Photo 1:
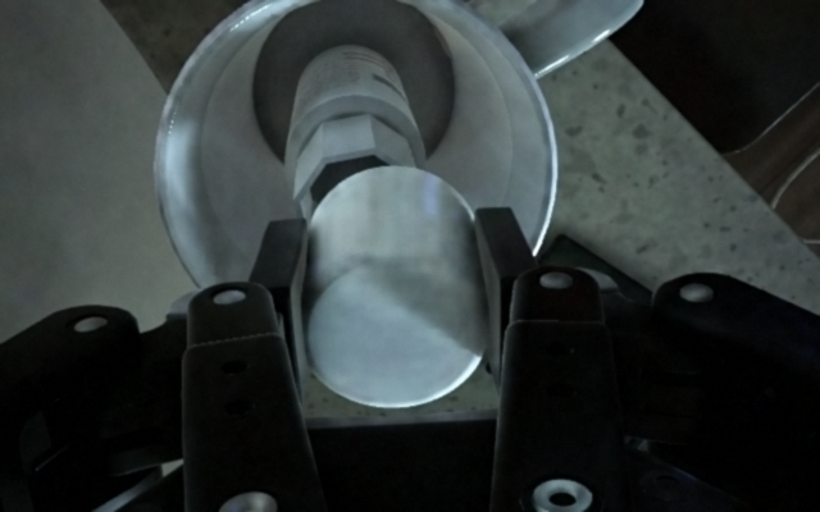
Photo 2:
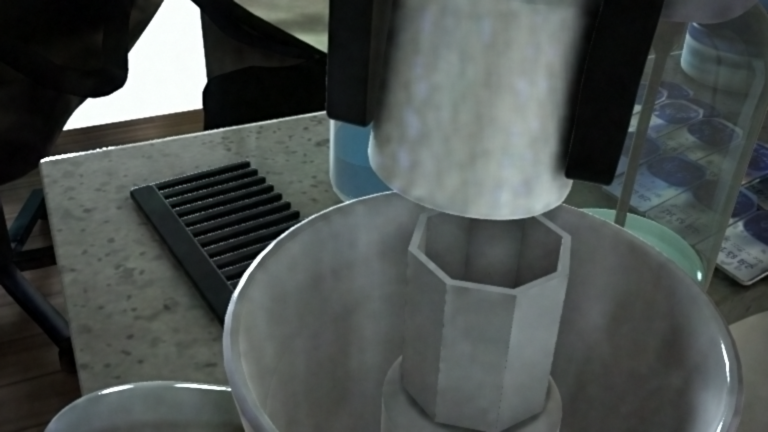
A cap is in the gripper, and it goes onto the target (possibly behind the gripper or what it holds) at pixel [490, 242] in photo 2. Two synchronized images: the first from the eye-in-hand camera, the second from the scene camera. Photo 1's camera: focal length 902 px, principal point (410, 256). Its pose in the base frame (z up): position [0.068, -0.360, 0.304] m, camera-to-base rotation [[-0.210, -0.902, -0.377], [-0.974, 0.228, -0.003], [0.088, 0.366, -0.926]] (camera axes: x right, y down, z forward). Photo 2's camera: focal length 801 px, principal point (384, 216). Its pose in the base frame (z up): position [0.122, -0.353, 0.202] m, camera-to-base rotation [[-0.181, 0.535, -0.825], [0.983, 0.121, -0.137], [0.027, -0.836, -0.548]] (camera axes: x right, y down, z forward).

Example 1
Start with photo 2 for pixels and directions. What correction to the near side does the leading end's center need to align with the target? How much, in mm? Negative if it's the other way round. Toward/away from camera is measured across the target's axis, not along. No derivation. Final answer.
4

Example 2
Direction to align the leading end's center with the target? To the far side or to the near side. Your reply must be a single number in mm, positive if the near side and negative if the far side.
4

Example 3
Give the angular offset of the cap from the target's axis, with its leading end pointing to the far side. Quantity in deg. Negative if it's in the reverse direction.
-6

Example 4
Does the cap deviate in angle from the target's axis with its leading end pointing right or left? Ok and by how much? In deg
5° left

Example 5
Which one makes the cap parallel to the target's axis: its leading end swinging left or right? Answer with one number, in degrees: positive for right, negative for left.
5
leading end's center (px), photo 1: (393, 240)
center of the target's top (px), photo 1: (361, 212)
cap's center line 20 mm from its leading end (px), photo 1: (394, 291)
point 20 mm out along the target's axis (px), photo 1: (365, 246)
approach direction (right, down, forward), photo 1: [-0.09, -0.37, 0.93]
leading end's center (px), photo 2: (467, 174)
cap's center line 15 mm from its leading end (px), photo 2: (483, 91)
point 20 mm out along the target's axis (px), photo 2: (503, 139)
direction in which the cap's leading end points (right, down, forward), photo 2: [-0.13, 0.87, 0.47]
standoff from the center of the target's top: 11 mm
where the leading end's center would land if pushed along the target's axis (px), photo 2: (462, 226)
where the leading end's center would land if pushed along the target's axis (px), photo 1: (389, 223)
